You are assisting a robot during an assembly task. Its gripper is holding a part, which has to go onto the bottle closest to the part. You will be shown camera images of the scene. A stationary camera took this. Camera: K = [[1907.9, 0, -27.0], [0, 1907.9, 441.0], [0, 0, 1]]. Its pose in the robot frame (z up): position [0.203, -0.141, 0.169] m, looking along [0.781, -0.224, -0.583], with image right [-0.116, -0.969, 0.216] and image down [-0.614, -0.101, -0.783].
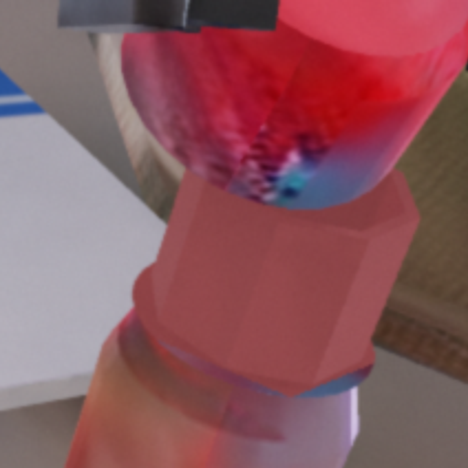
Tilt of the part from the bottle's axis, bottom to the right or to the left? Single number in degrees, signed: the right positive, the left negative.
-9

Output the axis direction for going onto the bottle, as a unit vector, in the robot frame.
[0.00, 0.00, -1.00]

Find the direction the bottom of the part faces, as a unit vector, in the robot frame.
[0.37, 0.01, -0.93]

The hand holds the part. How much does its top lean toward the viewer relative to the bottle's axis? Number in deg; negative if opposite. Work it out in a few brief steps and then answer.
If it were straight, the part would be seen about 67° from end-on
It's seen about 47° from end-on
Its top leans 67 - 47 = 20° toward the viewer, so its bottom points away from the viewer
So: 20

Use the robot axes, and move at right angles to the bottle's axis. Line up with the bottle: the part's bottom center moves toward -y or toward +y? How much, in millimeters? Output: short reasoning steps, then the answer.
Move to the right ≈ 7.0 mm, along [-0.39, -0.92, 0.00]
Move away from the viewer ≈ 3.4 mm, along [0.92, -0.39, 0.00]
y: 7.0 × -0.92 + 3.4 × -0.39 = -7.8 mm
So: 7.8 mm -y

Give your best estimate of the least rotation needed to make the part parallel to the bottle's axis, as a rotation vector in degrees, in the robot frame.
[-1, 22, 0]

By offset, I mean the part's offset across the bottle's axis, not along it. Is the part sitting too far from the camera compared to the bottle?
No

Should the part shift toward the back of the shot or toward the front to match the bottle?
Toward the back
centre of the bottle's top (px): (307, 174)
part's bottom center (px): (262, 90)
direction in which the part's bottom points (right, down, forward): [-0.25, 0.50, 0.83]
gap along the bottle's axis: 8.5 mm
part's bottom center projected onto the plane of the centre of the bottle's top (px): (236, 166)
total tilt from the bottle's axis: 22°
